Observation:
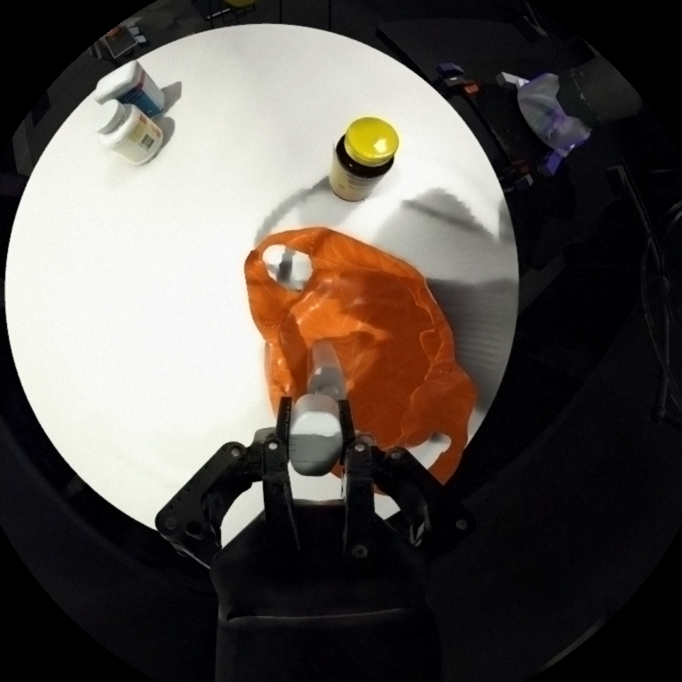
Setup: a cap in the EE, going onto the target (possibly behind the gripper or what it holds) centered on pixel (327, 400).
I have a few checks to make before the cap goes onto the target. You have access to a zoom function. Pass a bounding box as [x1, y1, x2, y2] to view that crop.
[250, 350, 370, 470]
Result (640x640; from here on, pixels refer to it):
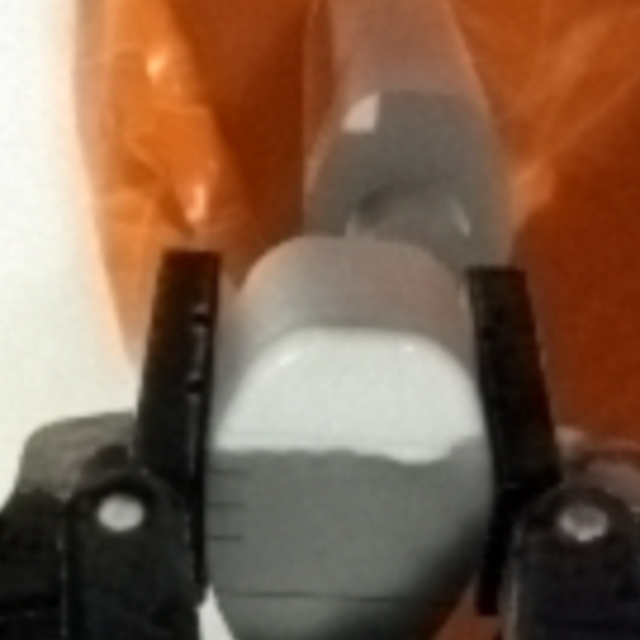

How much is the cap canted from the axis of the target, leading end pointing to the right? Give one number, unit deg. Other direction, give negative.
0

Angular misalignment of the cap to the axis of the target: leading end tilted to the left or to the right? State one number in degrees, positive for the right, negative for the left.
0

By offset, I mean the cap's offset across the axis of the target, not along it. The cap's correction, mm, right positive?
11.4 mm

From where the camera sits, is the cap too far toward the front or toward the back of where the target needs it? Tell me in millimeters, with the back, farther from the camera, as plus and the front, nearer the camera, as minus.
-2.5 mm

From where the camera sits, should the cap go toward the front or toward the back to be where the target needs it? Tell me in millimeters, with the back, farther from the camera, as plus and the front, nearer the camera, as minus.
+2.5 mm
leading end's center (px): (339, 411)
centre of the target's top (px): (414, 270)
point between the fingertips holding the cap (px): (337, 319)
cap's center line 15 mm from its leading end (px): (343, 489)
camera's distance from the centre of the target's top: 20.1 cm
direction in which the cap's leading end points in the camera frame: [-0.12, -0.26, 0.96]
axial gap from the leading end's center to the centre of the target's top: 39.5 mm
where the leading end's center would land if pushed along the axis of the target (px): (331, 263)
